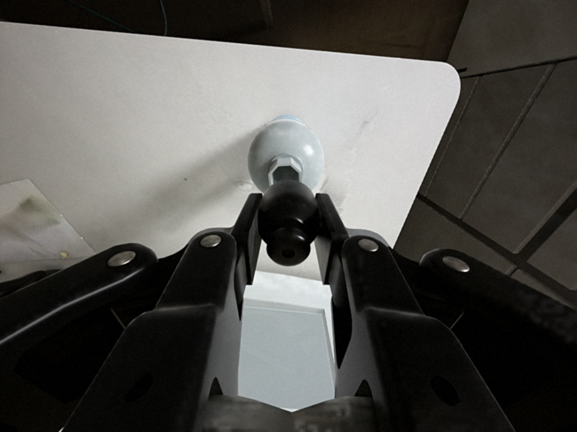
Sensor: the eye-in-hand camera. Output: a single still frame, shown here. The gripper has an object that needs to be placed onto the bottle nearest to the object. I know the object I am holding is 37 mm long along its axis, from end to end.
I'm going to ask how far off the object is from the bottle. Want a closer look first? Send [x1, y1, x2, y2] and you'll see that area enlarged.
[220, 130, 360, 270]
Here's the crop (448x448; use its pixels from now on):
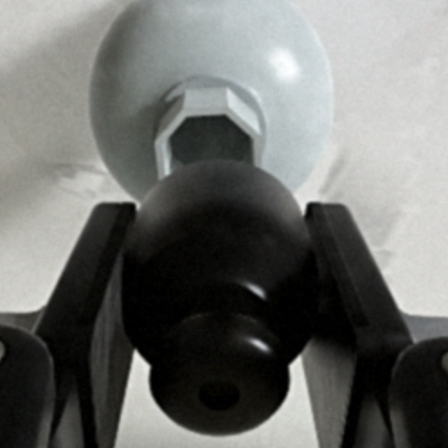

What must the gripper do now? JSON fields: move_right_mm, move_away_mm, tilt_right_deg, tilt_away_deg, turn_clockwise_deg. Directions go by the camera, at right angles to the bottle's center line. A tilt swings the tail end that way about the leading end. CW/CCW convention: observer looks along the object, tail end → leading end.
{"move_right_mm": -1.9, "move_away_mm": -3.0, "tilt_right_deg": 0, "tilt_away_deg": 0, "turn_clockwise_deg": 0}

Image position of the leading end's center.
[219, 239]

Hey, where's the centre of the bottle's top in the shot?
[209, 160]

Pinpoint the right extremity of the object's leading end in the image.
[305, 239]

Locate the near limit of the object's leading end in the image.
[220, 156]

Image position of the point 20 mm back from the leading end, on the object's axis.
[219, 308]

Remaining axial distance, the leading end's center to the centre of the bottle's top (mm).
28.8 mm

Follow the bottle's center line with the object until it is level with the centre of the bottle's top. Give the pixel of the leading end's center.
[218, 174]
